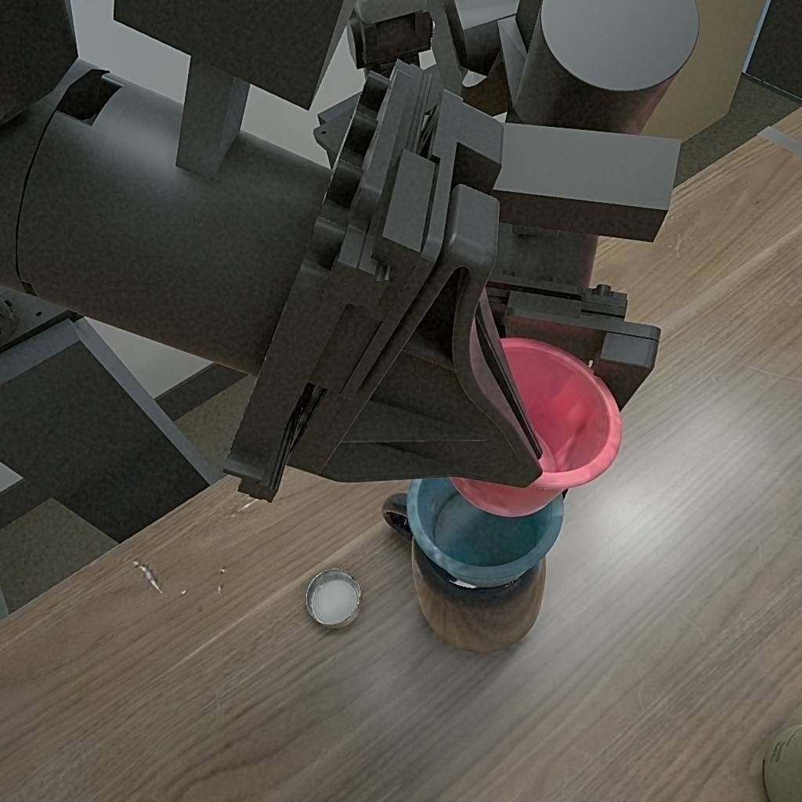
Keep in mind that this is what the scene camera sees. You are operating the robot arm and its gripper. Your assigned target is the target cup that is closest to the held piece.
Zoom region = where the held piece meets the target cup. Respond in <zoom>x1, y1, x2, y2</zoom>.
<zoom>340, 340, 680, 680</zoom>
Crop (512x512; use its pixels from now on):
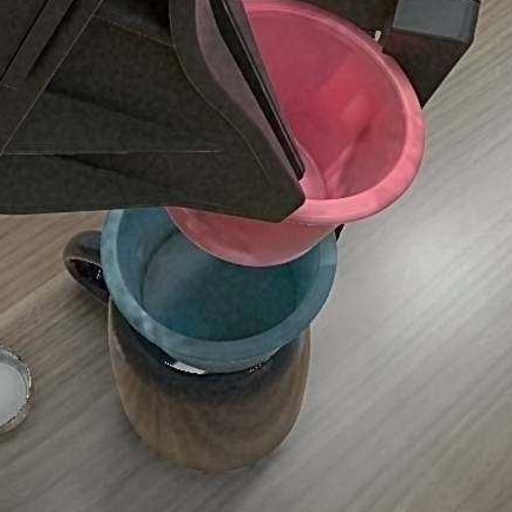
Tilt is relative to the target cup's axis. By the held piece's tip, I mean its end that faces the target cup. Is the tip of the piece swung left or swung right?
It's swung left.
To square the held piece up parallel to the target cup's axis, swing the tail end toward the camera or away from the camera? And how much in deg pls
5° toward
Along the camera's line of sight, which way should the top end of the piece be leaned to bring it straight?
Toward the camera
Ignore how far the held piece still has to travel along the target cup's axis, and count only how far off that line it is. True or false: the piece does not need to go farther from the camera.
True
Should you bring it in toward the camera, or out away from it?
In toward the camera
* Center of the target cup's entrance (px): (216, 242)
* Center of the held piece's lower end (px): (243, 186)
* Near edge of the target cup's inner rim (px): (215, 342)
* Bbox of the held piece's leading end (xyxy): [156, 112, 328, 268]
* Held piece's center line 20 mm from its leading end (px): (264, 150)
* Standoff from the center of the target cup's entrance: 30.9 mm
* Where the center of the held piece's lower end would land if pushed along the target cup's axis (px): (241, 228)
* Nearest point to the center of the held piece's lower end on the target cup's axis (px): (215, 201)
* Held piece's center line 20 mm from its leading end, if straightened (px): (244, 154)
